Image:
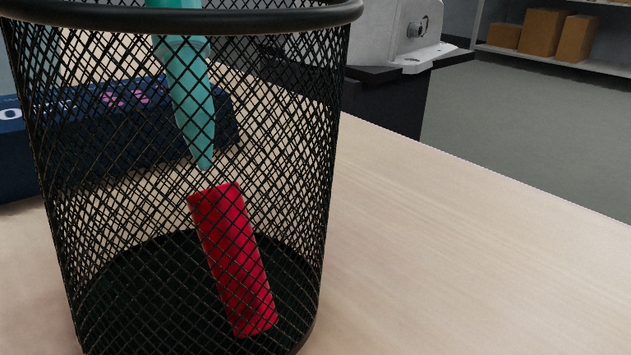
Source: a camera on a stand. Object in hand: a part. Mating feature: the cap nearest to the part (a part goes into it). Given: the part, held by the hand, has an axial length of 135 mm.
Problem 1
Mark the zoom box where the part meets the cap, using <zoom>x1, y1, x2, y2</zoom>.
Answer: <zoom>150, 120, 250, 220</zoom>
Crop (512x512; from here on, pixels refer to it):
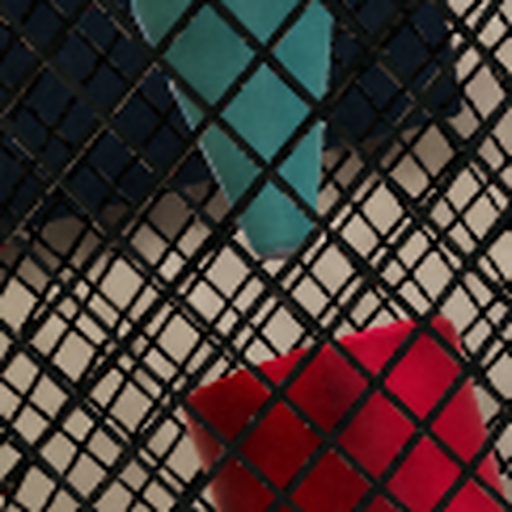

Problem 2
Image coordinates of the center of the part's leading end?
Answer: (285, 255)

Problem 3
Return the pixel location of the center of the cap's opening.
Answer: (316, 357)

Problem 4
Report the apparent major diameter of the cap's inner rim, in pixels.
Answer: 241 px

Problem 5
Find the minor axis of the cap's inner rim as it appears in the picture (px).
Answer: 22 px

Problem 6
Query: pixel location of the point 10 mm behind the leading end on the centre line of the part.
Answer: (252, 83)

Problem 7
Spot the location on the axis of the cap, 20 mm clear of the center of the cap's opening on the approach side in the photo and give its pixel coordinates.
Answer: (210, 40)

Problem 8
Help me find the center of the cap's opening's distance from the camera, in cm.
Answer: 14.3 cm

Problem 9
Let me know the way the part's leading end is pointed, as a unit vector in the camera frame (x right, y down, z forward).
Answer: [0.23, 0.96, -0.16]

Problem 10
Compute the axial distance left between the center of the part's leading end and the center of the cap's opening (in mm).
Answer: 5 mm

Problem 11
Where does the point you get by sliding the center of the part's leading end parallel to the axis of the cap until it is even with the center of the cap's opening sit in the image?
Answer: (313, 338)

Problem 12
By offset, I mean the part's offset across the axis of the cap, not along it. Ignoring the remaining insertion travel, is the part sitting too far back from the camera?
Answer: No.

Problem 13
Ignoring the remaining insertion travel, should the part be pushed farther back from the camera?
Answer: Yes.
